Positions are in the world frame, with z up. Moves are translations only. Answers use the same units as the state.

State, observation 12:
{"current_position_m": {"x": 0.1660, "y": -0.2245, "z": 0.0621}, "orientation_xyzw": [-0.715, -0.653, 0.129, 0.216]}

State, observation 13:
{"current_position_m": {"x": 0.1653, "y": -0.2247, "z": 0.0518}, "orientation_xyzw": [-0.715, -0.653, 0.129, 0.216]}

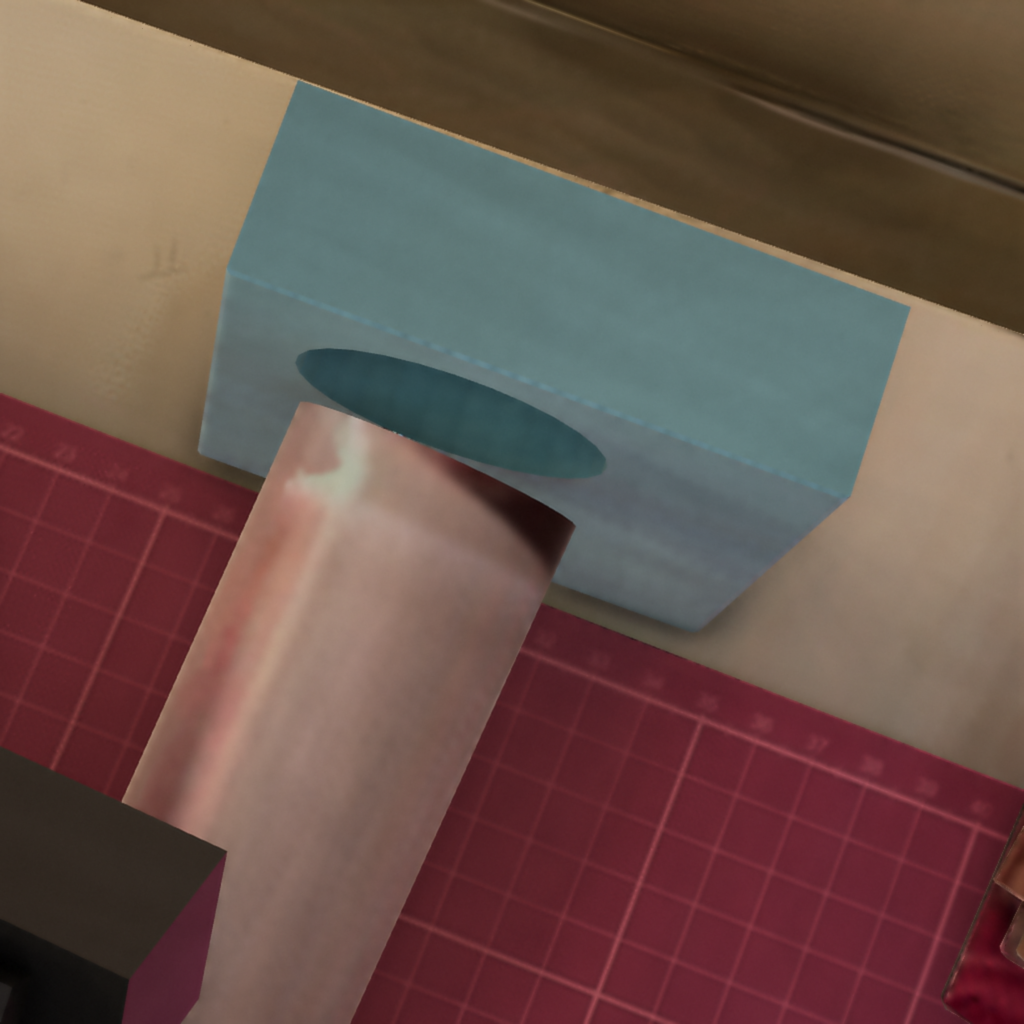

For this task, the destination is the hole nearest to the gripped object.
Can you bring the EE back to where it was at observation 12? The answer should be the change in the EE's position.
{"x": 0.0007, "y": 0.0002, "z": 0.0103}
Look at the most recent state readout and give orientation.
[-0.715, -0.653, 0.129, 0.216]
